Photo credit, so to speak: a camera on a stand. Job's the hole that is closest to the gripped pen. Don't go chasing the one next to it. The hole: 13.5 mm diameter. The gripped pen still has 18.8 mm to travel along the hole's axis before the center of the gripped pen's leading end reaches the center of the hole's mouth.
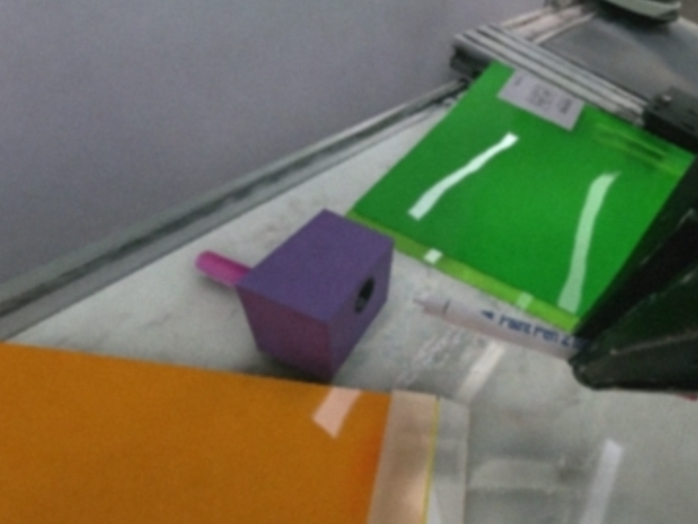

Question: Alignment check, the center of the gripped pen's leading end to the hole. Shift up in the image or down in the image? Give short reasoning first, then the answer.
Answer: Leading end at (412, 299), hole at (365, 295)
Gap along the axis ≈ 18.8 mm
Pushed straight in, it lands at (366, 279)
Its miss has a component of 15.2 px up in the image
Scale that way ≈ 2.62 px/mm
Offset = 15.2 / 2.62 = 5.8 mm
Final answer: Down
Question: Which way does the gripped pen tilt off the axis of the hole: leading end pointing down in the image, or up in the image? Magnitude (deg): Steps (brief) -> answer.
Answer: Leading end at (412, 299)
50 mm back along its center line: (541, 339)
If it were straight, that would be at (535, 351)
The difference has a component of 13.2 px up in the image
At about 2.71 px/mm, that's 13.2 / 2.71 = 4.9 mm
Its rear end leans asin(4.9 / 50) = 6° that way, so its leading end points down in the image
Final answer: 6° down
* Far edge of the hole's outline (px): (370, 297)
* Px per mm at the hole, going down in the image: 2.6
